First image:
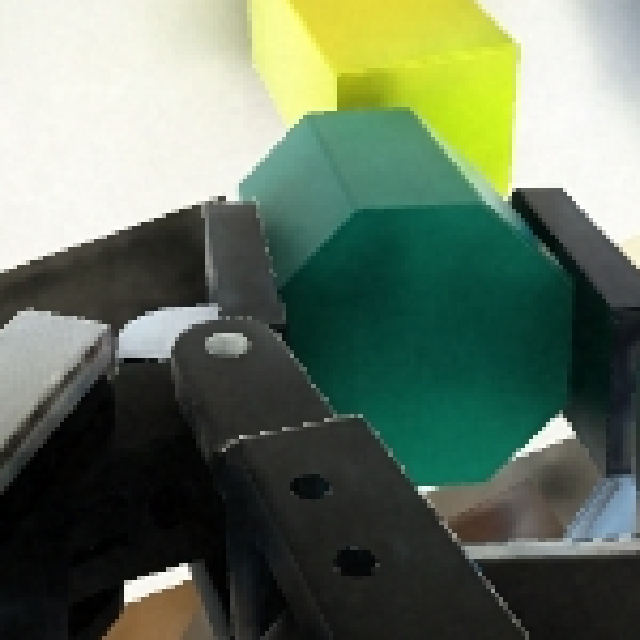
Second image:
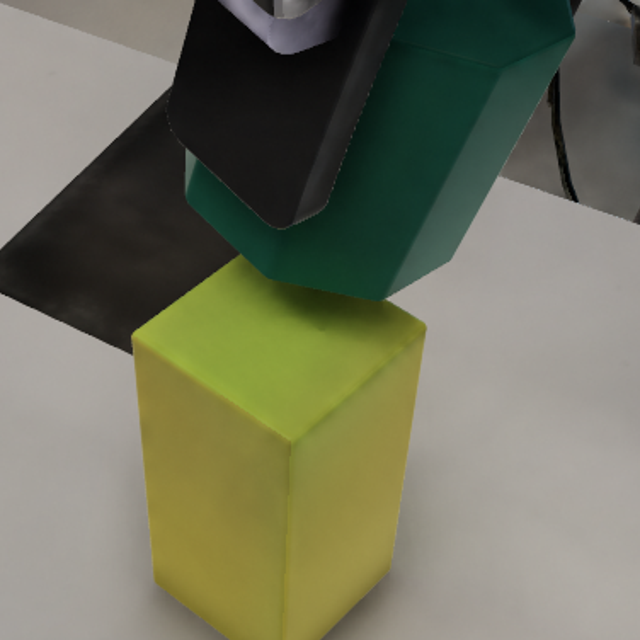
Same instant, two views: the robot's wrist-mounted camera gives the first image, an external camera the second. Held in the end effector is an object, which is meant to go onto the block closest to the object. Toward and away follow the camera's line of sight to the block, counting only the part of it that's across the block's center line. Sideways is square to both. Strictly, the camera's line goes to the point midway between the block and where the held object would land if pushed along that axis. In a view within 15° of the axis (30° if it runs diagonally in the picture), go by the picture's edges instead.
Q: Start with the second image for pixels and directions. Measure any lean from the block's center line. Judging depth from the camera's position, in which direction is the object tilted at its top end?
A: Toward the camera's position
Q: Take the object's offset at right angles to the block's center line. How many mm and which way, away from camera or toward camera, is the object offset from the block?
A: 15.4 mm away from the camera.
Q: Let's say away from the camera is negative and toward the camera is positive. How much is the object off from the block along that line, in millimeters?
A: -15.4 mm
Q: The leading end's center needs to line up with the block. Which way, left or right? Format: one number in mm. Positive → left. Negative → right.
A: +4.3
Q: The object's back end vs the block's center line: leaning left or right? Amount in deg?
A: 15° right
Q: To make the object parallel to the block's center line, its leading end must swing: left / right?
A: right
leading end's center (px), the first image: (360, 226)
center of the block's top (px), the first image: (427, 139)
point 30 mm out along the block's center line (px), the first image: (508, 251)
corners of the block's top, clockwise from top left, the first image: (335, 73), (523, 42), (512, 199), (337, 229)
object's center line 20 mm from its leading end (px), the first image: (388, 283)
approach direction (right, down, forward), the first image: [-0.15, -0.48, 0.87]
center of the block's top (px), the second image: (281, 327)
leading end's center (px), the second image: (318, 193)
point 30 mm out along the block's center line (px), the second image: (286, 147)
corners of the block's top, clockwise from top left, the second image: (126, 332), (272, 225), (432, 322), (291, 444)
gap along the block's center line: 10.9 mm
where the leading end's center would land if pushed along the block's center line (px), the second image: (315, 253)
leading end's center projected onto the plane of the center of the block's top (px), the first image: (338, 187)
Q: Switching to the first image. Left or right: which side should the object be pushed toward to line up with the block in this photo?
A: right
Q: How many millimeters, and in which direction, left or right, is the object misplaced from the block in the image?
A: 16.0 mm, left
